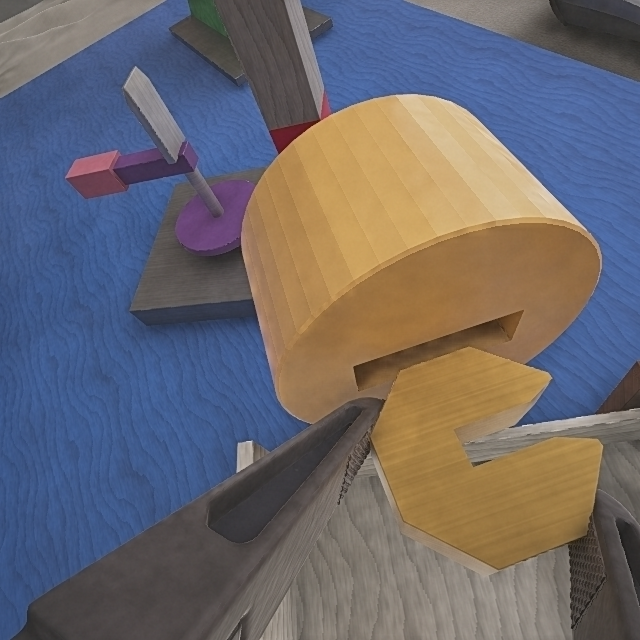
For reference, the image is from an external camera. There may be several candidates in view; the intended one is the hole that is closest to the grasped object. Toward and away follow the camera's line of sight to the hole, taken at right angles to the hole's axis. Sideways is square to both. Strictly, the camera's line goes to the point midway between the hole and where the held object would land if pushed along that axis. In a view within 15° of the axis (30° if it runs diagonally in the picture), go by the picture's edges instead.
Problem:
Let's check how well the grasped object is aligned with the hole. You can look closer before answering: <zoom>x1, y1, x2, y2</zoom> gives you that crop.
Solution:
<zoom>270, 250, 630, 610</zoom>
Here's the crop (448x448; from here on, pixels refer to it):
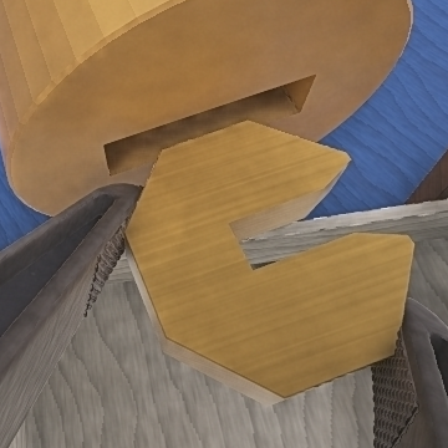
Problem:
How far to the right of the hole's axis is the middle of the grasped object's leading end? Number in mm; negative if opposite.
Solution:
-3.4
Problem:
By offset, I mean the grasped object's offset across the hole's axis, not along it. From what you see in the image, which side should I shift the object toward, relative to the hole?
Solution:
The right
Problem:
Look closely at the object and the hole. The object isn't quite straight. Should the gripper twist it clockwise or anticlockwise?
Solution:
anticlockwise
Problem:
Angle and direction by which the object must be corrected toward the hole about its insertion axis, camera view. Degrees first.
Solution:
2° counterclockwise
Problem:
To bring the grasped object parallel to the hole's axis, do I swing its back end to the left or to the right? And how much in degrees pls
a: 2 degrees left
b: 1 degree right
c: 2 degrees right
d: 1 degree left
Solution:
a
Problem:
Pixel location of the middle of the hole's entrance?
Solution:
(207,127)
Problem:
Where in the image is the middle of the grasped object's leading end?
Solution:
(201,151)
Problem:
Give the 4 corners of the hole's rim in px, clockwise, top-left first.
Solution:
(103,144), (316,73), (300,112), (109,176)
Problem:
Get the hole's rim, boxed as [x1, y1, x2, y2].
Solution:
[103, 73, 316, 176]
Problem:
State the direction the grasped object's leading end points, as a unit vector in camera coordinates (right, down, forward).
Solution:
[-0.30, -0.75, 0.59]
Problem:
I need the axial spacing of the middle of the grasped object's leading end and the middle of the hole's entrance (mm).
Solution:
4.4
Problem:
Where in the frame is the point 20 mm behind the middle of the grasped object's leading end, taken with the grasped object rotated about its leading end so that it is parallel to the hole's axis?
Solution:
(247,242)
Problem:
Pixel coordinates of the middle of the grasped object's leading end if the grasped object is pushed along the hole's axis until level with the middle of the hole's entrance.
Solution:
(192,133)
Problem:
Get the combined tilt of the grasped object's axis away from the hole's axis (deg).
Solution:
2
